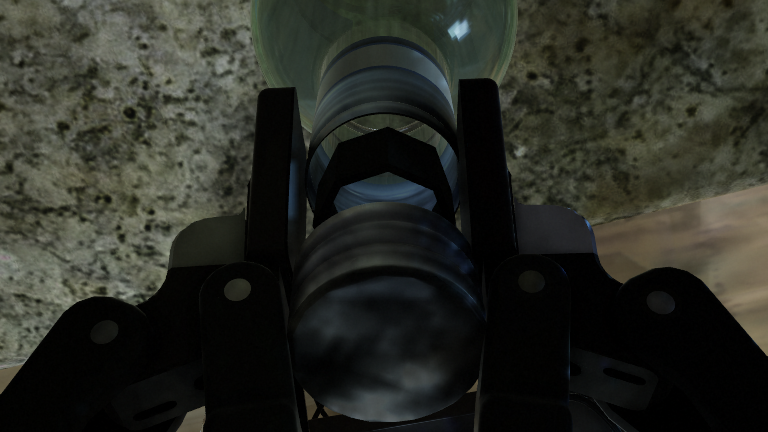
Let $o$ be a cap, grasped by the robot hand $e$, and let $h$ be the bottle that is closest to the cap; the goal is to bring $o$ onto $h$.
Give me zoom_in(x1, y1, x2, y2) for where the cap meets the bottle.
zoom_in(230, 120, 500, 390)
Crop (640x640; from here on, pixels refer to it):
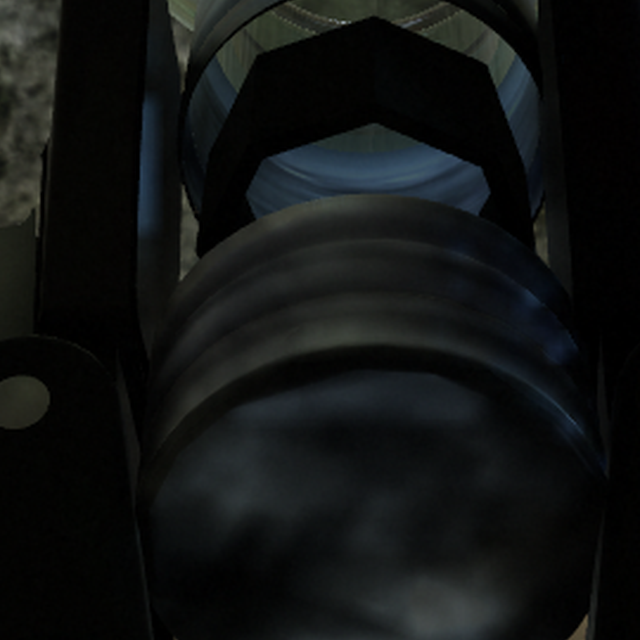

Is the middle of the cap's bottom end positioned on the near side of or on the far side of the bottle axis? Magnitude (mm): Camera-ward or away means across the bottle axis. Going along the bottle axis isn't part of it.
Far side, 3.1 mm

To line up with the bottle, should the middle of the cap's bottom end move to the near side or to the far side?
Near side

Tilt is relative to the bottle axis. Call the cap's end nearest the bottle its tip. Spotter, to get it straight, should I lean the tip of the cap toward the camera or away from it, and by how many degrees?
Away from the camera, 4°

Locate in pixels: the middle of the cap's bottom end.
[368, 370]

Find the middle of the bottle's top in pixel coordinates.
[366, 258]

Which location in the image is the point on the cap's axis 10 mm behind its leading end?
[372, 465]

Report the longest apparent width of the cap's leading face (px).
435 px

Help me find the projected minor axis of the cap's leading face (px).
346 px

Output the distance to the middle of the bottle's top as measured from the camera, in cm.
15.2 cm

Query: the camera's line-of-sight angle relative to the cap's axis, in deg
37°

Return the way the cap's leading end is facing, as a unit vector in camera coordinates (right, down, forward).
[-0.02, -0.55, 0.83]

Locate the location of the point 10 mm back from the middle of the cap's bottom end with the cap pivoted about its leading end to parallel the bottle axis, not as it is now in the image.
[369, 456]

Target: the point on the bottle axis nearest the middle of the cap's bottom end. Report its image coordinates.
[366, 332]

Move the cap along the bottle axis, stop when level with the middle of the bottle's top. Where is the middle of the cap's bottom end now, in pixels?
[368, 295]

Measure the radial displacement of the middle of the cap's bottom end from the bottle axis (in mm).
3.1 mm

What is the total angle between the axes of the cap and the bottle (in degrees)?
4°
